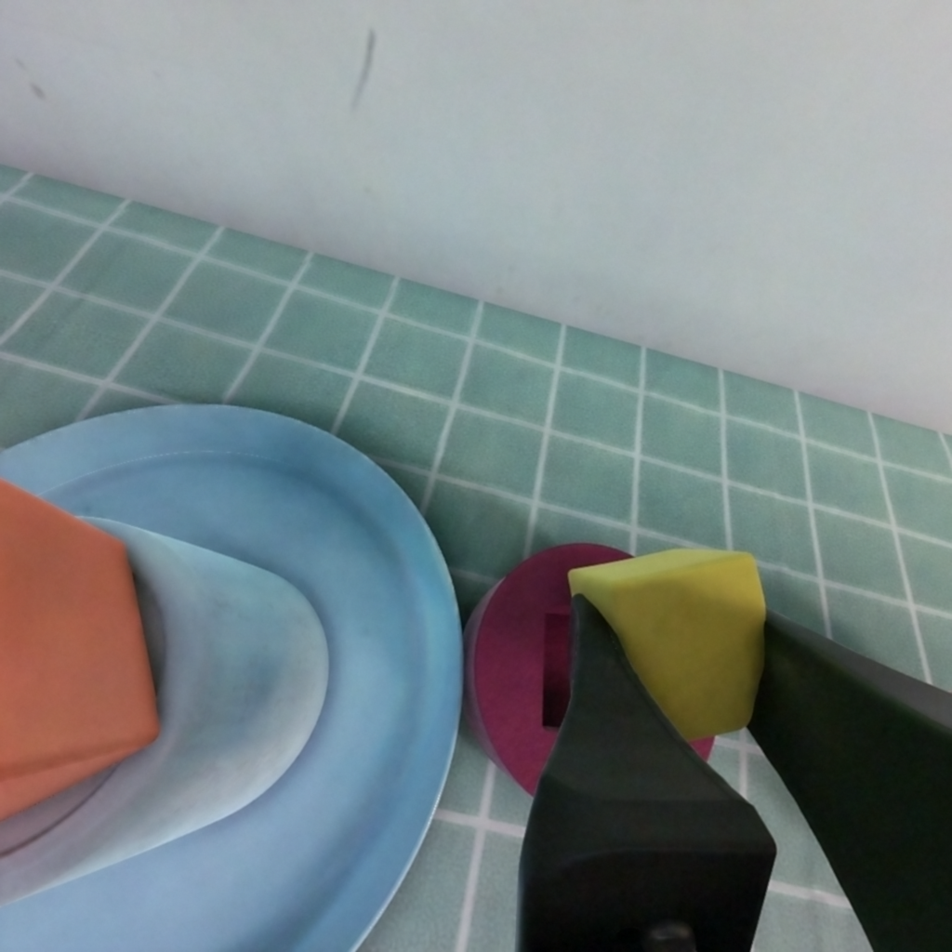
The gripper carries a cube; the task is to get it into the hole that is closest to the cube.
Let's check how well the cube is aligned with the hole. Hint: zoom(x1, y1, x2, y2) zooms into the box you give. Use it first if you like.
zoom(410, 400, 810, 800)
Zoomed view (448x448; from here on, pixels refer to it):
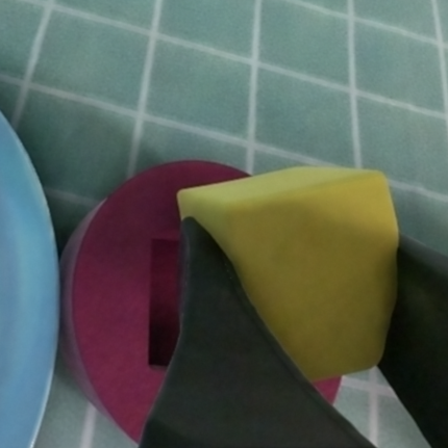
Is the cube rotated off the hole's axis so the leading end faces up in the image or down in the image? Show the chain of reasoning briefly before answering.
Leading end at (252, 244)
30 mm back along its center line: (319, 271)
If it were straight, that would be at (329, 226)
The difference has a component of 43.8 px down in the image
At about 5.6 px/mm, that's 43.8 / 5.6 = 7.8 mm
Its tail end leans asin(7.8 / 30) = 15° that way, so its leading end points up in the image
Answer: Up
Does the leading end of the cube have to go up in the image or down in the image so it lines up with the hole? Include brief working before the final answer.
Leading end at (252, 244), hole at (214, 299)
Gap along the axis ≈ 18.0 mm
Pushed straight in, it lands at (221, 252)
Its miss has a component of 46.2 px up in the image
Scale that way ≈ 3.89 px/mm
Offset = 46.2 / 3.89 = 11.9 mm
Answer: Down
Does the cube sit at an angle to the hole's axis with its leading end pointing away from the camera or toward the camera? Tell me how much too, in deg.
Away, 8°
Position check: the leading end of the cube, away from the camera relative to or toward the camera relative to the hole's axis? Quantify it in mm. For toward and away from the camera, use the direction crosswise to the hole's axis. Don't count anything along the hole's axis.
Away, 5.3 mm
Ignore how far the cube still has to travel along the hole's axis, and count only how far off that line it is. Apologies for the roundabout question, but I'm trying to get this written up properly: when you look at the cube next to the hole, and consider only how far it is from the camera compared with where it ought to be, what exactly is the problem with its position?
It's too far from the camera
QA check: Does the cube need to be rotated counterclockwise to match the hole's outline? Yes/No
No
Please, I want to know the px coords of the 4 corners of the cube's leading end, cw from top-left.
(174, 187), (302, 166), (332, 303), (200, 329)
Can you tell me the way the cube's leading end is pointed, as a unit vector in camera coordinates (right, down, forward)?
[-0.07, 0.15, 0.99]
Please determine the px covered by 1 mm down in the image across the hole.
4.0
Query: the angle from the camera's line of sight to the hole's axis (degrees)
25°
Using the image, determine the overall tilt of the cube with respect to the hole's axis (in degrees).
17°
